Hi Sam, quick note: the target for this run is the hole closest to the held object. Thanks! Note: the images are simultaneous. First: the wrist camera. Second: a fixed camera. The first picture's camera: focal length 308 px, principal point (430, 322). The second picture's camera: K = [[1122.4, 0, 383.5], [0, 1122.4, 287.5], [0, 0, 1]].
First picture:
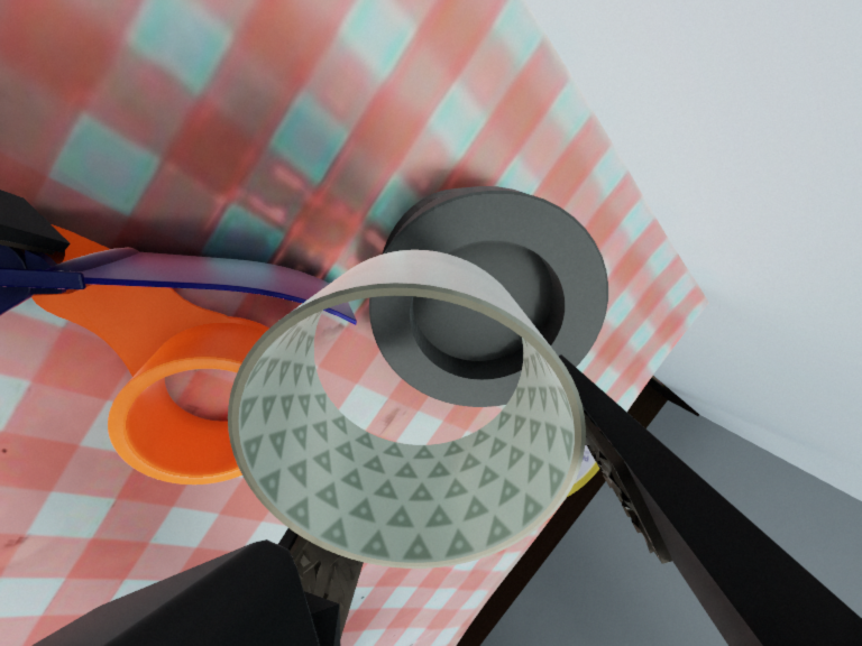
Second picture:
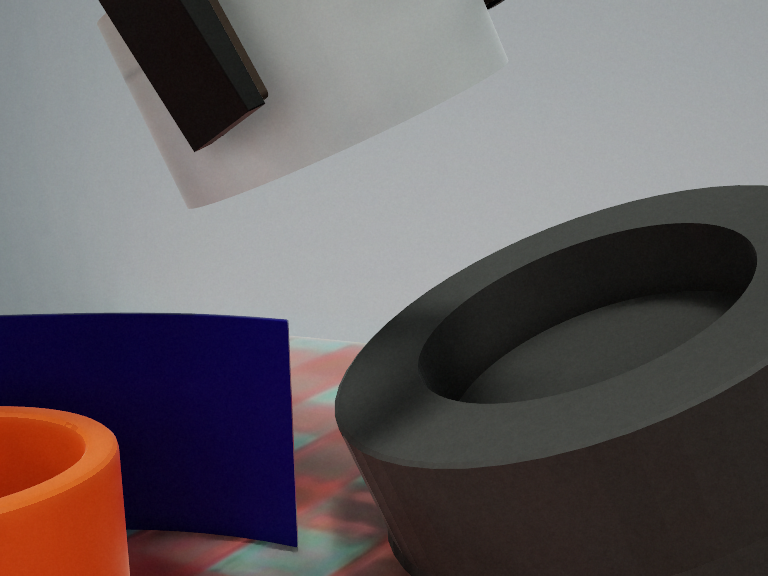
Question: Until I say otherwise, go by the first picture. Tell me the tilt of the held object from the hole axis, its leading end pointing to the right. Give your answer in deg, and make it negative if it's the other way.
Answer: -1

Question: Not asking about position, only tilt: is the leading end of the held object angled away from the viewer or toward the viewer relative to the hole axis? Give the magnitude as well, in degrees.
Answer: Away, 6°

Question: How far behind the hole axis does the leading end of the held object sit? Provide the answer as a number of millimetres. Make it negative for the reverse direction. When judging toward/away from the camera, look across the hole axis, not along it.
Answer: -15

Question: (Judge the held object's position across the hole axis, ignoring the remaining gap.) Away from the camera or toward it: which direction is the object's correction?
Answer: Away from the camera.

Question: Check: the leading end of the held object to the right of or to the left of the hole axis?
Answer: Left

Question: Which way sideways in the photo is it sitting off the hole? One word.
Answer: left
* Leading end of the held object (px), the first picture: (417, 362)
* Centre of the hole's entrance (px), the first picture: (486, 318)
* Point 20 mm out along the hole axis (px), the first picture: (491, 336)
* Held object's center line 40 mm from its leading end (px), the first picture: (407, 442)
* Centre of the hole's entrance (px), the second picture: (579, 305)
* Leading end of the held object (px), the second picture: (346, 132)
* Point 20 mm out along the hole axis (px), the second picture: (550, 231)
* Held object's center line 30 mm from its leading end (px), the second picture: (290, 10)
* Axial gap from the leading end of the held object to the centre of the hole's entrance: 59 mm
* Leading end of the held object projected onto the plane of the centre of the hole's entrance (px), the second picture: (443, 351)
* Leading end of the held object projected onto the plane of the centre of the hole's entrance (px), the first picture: (425, 299)

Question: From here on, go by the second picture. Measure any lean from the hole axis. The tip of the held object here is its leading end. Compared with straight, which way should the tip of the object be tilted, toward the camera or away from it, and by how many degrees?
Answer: Away from the camera, 6°
